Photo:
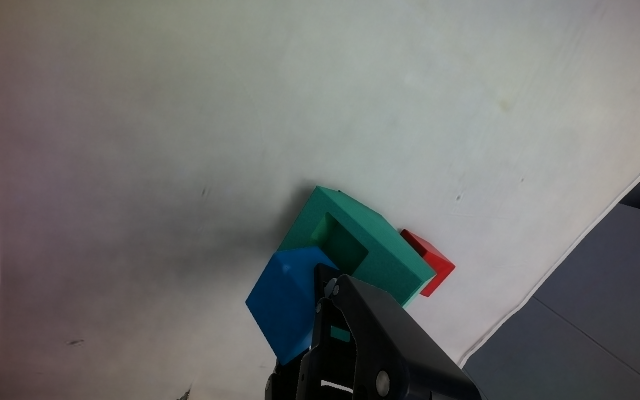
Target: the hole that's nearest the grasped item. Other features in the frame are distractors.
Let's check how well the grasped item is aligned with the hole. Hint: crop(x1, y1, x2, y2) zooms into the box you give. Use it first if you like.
crop(190, 120, 470, 400)
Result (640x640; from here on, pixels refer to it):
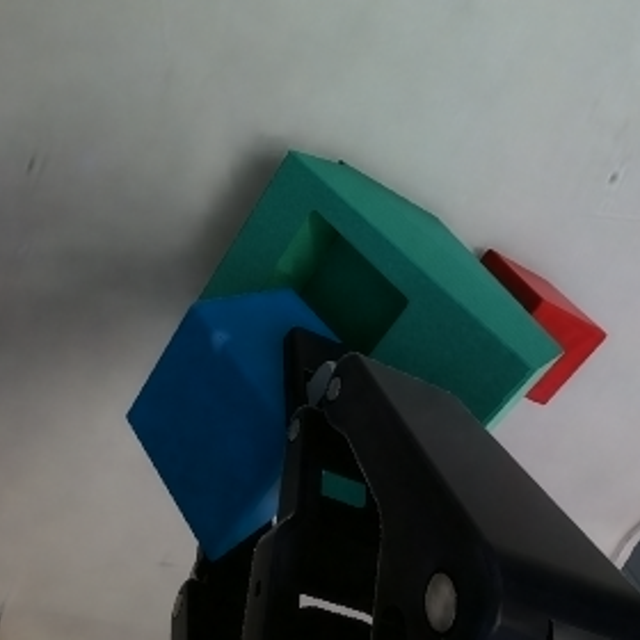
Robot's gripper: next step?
Swing the grasped item's rear end 3 deg toward the top of the picture, pivoting on its leading end. Move the grasped item 25.9 mm toward the top of the picture and 12.9 mm to the near side. Then guide it straight in.
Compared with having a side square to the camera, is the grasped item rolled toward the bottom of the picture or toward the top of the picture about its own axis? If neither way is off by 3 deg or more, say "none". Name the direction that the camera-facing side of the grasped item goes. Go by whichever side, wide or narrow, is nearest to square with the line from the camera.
up
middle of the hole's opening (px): [320, 304]
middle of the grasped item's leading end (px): [300, 384]
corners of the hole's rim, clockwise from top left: [313, 207], [410, 301], [327, 409], [248, 306]
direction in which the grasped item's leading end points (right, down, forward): [0.58, 0.08, 0.81]
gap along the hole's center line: 4.2 mm
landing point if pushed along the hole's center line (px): [307, 382]
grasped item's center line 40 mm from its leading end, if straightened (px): [219, 409]
